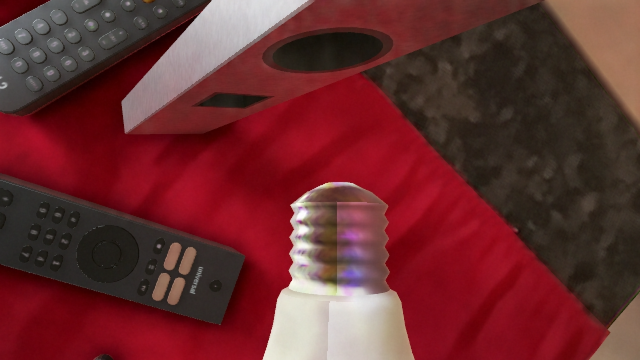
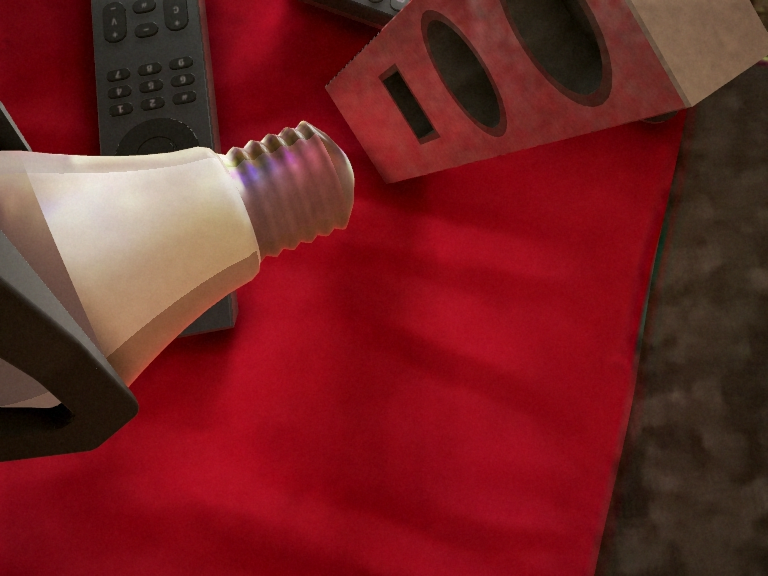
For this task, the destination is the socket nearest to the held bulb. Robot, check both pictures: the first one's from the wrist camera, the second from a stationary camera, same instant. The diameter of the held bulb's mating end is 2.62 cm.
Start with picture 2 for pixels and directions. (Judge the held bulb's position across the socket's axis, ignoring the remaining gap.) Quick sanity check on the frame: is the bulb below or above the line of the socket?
Below
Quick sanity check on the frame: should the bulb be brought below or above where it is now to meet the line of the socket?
Above
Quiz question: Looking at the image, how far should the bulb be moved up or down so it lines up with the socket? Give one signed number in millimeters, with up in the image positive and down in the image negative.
+3.0 mm
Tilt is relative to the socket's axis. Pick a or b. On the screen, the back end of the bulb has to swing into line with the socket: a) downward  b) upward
a
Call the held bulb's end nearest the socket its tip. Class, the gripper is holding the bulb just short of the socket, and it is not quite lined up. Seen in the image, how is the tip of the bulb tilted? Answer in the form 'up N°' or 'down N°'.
down 11°
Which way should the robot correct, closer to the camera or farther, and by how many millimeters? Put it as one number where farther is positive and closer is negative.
-3.9 mm
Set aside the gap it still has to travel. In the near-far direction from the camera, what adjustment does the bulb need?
Move it nearer the camera.
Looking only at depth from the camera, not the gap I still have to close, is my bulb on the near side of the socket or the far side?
It's on the far side.
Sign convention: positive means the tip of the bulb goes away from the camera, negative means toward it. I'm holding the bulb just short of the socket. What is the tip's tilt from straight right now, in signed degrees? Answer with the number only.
5
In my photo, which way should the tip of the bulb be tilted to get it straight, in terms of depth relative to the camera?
Toward the camera
